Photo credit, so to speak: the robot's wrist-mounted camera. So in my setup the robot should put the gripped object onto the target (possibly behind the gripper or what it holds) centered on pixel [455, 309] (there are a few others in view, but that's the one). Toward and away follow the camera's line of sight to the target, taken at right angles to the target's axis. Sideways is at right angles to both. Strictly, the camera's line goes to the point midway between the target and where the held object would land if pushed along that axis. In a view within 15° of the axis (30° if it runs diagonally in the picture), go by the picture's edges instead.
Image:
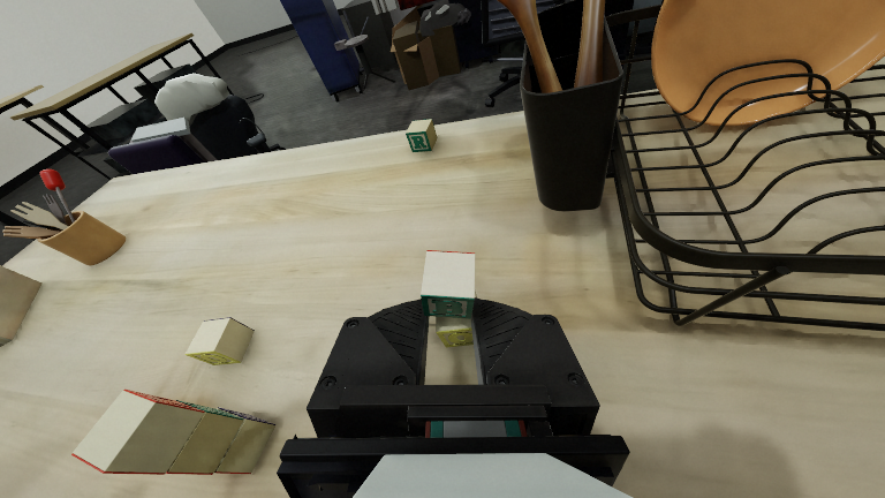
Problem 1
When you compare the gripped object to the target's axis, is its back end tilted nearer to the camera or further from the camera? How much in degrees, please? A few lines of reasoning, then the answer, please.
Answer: Lower end at (449, 295)
20 mm back along its center line: (449, 280)
If it were straight, that would be at (441, 279)
The difference has a component of 4.2 px nearer to the camera
At about 1.38 px/mm, that's 4.2 / 1.38 = 3.0 mm
Its back end leans asin(3.0 / 20) = 9° that way, so its lower end points further from the camera
=> 9 degrees nearer
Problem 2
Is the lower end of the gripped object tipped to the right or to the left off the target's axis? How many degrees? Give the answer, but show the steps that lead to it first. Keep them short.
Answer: Lower end at (449, 295)
20 mm back along its center line: (449, 280)
If it were straight, that would be at (441, 279)
The difference has a component of 6.1 px to the right
At about 1.68 px/mm, that's 6.1 / 1.68 = 3.6 mm
Its back end leans asin(3.6 / 20) = 10° that way, so its lower end points to the left
=> 10 degrees left
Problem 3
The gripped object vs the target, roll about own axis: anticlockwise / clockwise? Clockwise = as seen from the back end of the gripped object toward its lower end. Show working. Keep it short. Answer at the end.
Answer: Across its lower end, its midline runs from (426, 293) to (471, 296)
Matched to the target, that would run from (426, 296) to (471, 294)
So it's rolled about 6° clockwise
=> Clockwise
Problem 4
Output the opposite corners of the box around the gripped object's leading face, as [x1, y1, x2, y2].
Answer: [424, 273, 472, 319]
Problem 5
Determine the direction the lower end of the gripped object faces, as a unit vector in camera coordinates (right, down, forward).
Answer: [0.02, 0.56, 0.83]
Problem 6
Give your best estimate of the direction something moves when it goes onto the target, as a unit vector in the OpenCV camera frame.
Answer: [0.24, 0.61, 0.76]
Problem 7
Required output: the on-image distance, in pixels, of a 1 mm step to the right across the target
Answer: 1.4
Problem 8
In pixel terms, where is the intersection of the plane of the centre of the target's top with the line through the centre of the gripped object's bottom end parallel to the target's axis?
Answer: (455, 309)
